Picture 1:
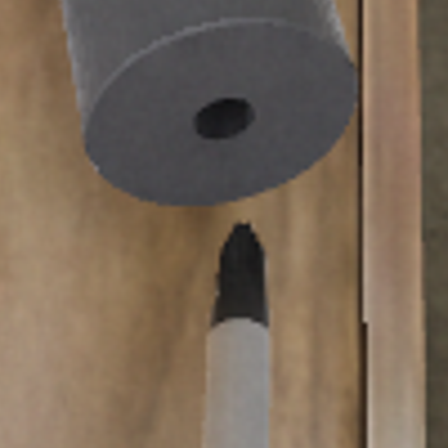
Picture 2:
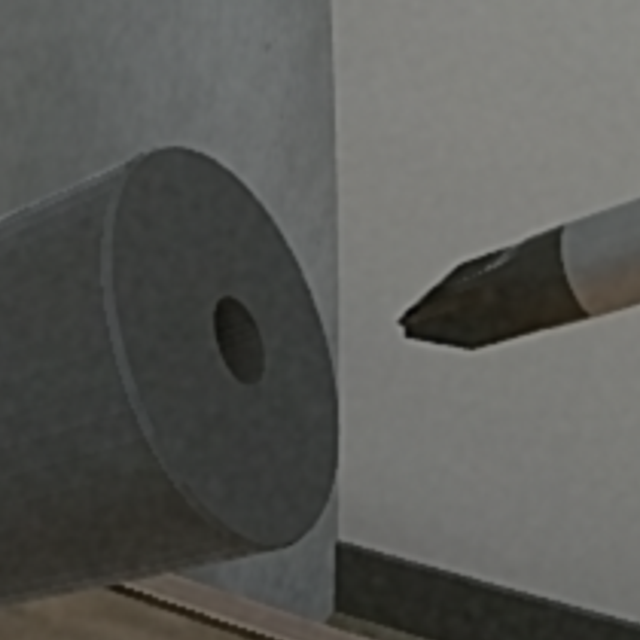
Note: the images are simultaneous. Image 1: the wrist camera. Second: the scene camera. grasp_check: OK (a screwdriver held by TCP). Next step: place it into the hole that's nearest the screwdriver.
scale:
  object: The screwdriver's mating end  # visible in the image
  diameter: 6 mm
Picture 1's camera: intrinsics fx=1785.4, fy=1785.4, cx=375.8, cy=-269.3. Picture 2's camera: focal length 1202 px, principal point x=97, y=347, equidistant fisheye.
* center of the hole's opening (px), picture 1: x=224, y=119
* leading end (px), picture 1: x=242, y=225
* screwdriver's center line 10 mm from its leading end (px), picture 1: x=240, y=305
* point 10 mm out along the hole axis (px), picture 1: x=241, y=194
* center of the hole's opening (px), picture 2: x=239, y=340
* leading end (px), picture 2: x=405, y=325
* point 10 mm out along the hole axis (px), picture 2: x=364, y=299
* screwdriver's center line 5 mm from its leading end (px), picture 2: x=466, y=306
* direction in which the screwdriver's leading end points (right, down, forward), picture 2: [-0.63, 0.23, 0.74]
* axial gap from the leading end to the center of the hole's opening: 1.19 cm
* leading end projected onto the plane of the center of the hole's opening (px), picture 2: x=255, y=373
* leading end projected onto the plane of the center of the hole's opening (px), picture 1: x=221, y=135
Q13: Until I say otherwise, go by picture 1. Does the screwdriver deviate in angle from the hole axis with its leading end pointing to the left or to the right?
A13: right
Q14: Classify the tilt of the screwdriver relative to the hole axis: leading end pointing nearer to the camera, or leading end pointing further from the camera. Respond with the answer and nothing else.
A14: further
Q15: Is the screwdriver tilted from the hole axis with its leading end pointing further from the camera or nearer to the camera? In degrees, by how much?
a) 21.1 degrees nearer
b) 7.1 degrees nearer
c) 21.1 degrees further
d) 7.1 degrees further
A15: d
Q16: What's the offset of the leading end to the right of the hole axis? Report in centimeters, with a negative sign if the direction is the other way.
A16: -0.07
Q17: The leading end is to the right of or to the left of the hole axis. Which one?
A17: left
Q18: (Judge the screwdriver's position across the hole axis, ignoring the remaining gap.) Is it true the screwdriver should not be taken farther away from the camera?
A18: Yes
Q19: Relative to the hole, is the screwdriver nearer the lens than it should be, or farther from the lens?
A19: Farther
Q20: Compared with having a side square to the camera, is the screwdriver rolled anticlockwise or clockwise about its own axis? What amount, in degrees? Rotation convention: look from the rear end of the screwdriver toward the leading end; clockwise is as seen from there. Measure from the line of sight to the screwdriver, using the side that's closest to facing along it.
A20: Unclear from this view: probably between 23.0 degrees clockwise and 7.0 degrees anticlockwise. A closer look or another angle would help.
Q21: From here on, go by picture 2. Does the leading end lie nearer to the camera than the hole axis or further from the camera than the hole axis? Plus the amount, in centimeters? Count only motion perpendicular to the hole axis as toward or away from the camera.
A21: 0.08 cm further
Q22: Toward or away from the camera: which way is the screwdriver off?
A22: Away from the camera
